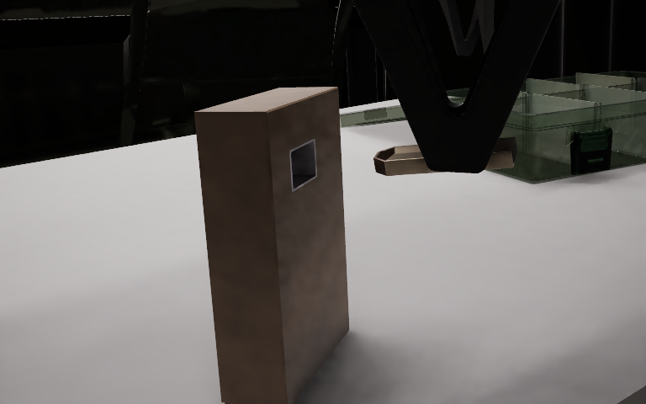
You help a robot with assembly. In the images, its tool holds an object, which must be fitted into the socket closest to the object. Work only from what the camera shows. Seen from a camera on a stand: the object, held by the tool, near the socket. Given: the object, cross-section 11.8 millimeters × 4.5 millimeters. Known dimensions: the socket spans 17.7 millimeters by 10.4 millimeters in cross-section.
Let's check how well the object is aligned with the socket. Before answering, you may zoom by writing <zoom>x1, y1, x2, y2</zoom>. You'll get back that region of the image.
<zoom>220, 0, 550, 330</zoom>
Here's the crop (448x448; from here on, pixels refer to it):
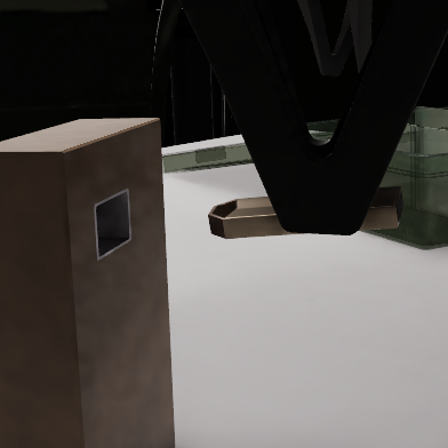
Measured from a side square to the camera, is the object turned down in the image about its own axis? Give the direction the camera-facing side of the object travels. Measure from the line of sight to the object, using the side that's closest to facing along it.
yes
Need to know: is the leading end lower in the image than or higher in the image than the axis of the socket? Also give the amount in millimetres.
higher, 1 mm
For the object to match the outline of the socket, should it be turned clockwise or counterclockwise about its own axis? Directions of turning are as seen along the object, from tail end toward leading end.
clockwise
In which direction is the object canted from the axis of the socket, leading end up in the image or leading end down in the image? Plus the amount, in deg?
down, 5.0 deg
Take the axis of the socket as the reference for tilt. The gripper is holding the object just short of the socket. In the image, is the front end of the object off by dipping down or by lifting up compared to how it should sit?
down
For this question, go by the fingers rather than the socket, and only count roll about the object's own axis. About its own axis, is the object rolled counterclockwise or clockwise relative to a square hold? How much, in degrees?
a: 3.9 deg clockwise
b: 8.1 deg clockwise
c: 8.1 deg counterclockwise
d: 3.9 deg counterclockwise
c
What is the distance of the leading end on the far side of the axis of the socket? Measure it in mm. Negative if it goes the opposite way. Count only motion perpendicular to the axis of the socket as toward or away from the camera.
5
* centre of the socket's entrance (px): [113, 223]
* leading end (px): [212, 220]
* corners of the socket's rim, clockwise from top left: [95, 206], [127, 190], [129, 238], [99, 257]
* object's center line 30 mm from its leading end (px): [360, 209]
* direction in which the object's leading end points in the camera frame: [-0.93, 0.05, 0.35]
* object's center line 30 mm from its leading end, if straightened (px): [360, 223]
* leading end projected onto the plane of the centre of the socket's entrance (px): [122, 218]
